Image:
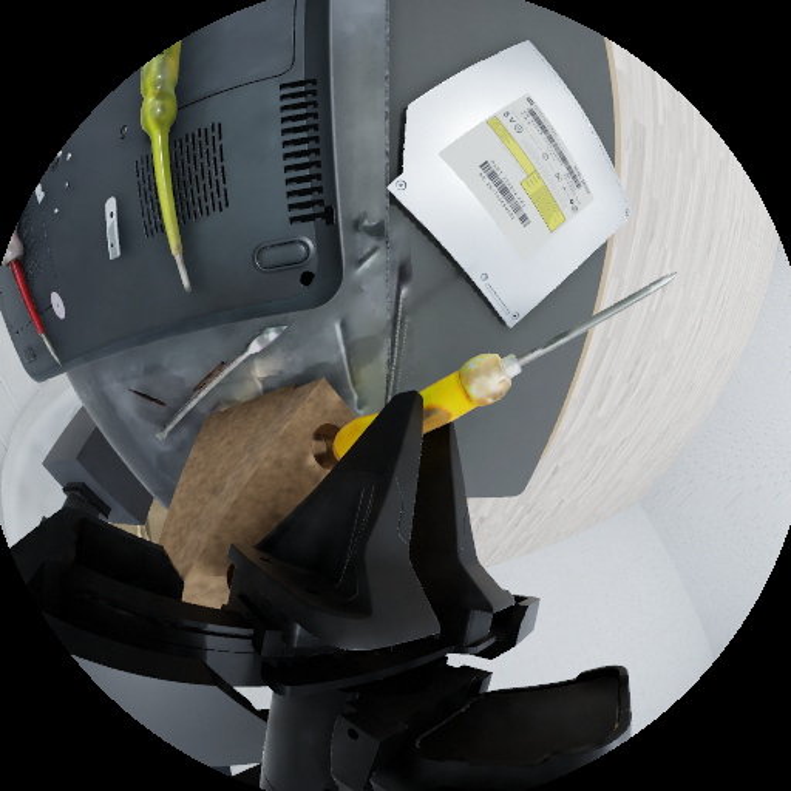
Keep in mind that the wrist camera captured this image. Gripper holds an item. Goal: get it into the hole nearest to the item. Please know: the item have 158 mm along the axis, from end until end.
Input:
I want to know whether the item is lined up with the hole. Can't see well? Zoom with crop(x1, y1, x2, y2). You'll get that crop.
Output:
crop(280, 330, 510, 560)
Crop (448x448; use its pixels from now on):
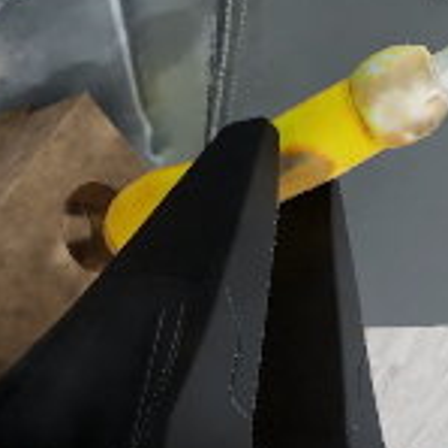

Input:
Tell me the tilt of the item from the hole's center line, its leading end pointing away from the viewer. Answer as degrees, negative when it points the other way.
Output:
-6

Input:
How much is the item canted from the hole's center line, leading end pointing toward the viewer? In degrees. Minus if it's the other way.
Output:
6
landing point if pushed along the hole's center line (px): (104, 239)
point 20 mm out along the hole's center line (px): (154, 221)
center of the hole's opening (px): (100, 227)
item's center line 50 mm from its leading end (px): (295, 151)
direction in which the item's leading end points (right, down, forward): [-0.77, 0.44, 0.47]
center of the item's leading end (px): (121, 238)
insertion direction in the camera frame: [-0.76, 0.19, 0.62]
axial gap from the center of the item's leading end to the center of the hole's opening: 6.9 mm
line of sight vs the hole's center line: 37°
